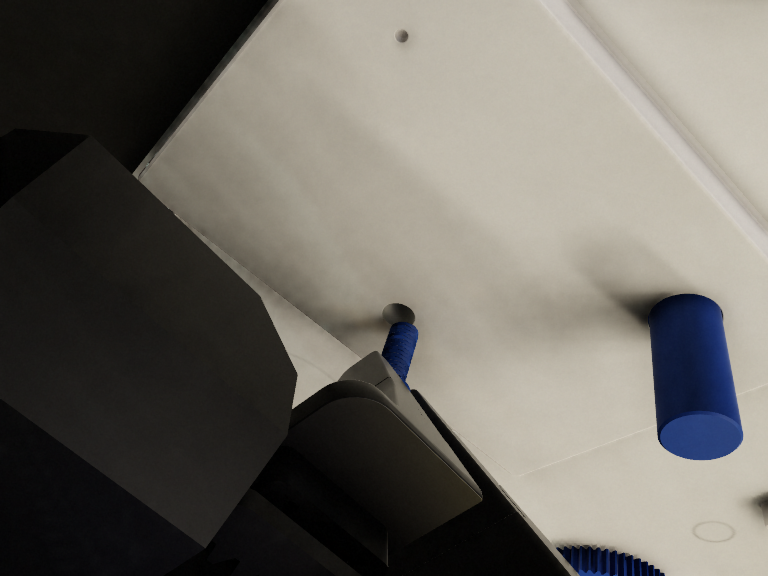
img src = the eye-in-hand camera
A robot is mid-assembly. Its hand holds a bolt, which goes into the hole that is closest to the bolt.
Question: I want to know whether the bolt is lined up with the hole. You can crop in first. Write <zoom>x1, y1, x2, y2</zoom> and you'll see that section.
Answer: <zoom>360, 290, 470, 400</zoom>
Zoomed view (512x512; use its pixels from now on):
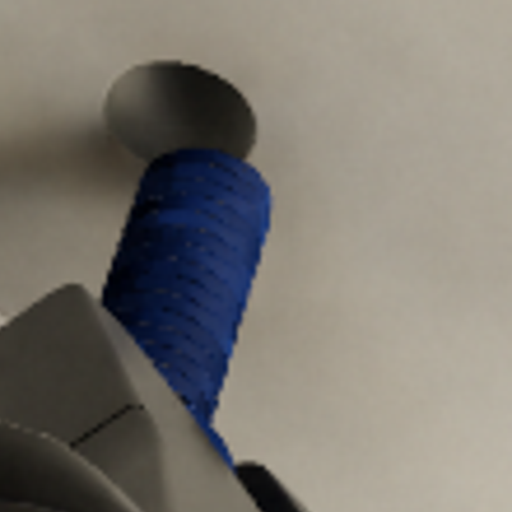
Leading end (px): [206, 196]
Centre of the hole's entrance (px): [179, 120]
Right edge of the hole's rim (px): [252, 141]
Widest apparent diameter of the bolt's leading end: 137 px
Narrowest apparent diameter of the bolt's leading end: 94 px
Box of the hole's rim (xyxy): [105, 64, 254, 174]
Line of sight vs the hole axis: 46 deg
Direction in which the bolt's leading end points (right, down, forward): [0.24, -0.64, 0.73]
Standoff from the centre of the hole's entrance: 2.9 mm
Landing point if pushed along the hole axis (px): [216, 162]
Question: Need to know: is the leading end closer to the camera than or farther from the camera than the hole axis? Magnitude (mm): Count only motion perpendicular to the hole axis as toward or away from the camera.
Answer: Farther, 2.5 mm
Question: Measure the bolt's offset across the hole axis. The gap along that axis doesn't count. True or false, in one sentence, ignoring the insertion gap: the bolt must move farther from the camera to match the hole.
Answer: False, it must not move farther from the camera.
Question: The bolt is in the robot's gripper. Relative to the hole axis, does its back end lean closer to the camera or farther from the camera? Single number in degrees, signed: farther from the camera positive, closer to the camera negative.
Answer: -1
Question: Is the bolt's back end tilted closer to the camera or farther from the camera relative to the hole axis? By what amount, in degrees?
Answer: Closer, 1 deg
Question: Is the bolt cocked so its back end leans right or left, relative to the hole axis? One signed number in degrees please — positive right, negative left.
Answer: -1
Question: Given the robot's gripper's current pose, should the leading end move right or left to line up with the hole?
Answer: Left
